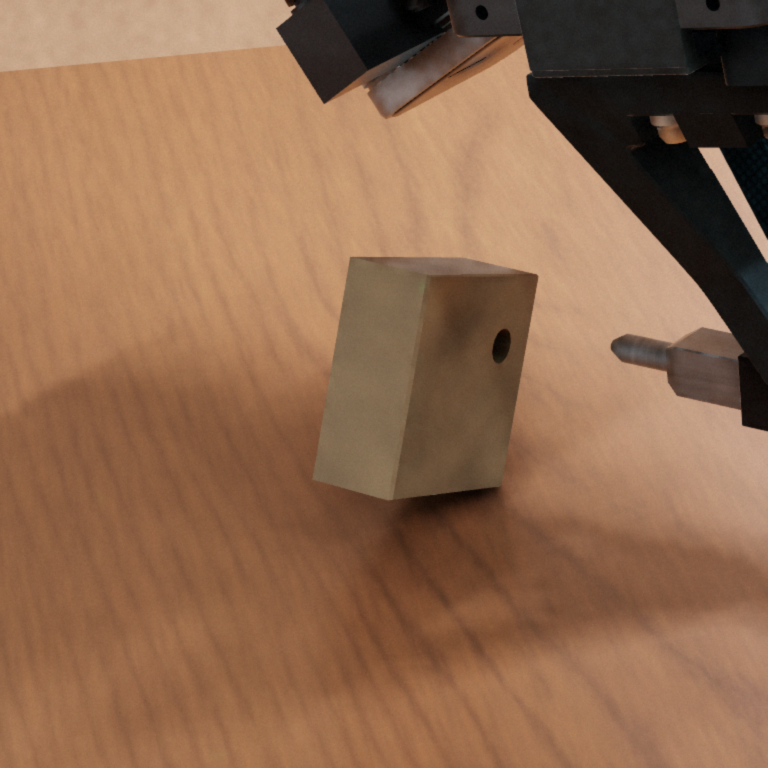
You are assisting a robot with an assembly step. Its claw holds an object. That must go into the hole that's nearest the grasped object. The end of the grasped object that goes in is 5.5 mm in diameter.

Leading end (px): (613, 345)
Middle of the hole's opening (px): (501, 346)
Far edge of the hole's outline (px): (509, 348)
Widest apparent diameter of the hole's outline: 36 px
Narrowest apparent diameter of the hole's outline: 17 px
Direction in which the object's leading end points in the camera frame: [-0.78, -0.18, 0.59]
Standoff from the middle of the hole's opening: 22.1 mm
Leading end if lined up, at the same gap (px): (603, 370)
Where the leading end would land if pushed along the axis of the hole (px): (511, 321)
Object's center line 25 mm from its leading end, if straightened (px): (732, 373)
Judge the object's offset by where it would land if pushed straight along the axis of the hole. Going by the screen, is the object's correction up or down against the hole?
The correction is down on the screen.
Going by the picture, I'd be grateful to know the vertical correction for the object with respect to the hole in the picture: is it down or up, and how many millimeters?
Down, 5.1 mm
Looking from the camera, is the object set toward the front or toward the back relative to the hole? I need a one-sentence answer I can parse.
It is set toward the back.
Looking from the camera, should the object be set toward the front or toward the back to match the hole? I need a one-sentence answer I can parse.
It should be set toward the front.
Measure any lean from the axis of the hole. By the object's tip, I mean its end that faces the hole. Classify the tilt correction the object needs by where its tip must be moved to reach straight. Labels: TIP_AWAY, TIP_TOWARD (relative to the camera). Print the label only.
TIP_TOWARD
